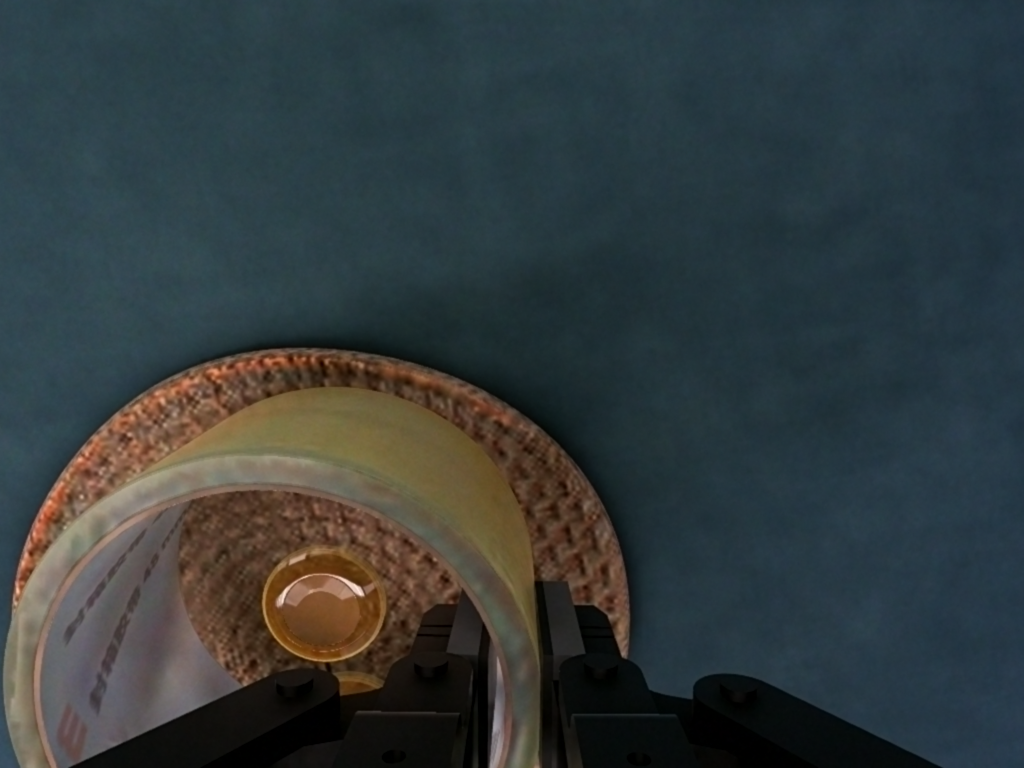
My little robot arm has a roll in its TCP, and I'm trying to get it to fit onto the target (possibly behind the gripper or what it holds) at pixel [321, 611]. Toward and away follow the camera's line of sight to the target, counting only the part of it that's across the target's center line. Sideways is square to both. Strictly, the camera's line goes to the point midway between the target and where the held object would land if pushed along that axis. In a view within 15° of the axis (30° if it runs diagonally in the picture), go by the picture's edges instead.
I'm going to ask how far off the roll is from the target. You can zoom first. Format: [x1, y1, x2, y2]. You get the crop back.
[100, 258, 610, 768]
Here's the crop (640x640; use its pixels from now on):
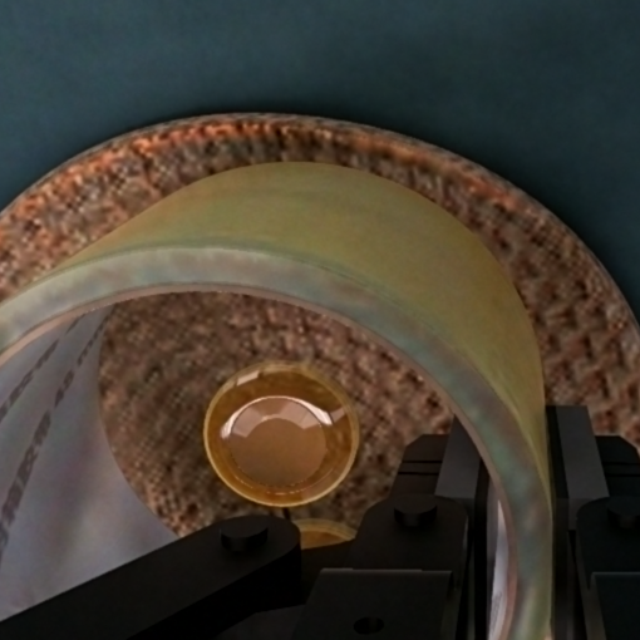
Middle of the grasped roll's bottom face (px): (304, 395)
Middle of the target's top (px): (277, 443)
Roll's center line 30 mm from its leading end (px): (262, 479)
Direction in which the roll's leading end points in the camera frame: [0.00, -0.19, 0.98]
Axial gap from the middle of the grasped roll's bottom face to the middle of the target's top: 5 mm
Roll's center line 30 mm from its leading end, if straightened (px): (266, 477)
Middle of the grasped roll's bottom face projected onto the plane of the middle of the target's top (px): (309, 385)
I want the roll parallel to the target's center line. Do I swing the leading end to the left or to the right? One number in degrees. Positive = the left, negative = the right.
0.7
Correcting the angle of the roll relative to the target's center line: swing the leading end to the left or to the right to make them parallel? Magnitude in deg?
Left, 0.7°
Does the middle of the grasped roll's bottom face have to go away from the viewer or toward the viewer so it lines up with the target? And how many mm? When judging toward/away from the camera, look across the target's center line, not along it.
Away, 14 mm
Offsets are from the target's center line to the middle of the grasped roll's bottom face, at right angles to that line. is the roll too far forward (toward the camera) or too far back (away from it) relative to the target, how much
too far forward, 14 mm
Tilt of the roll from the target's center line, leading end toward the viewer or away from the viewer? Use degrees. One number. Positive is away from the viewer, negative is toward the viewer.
-1.2
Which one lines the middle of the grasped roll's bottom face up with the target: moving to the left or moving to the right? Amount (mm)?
Left, 1 mm
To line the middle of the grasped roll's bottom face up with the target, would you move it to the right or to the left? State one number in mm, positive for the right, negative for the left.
-1
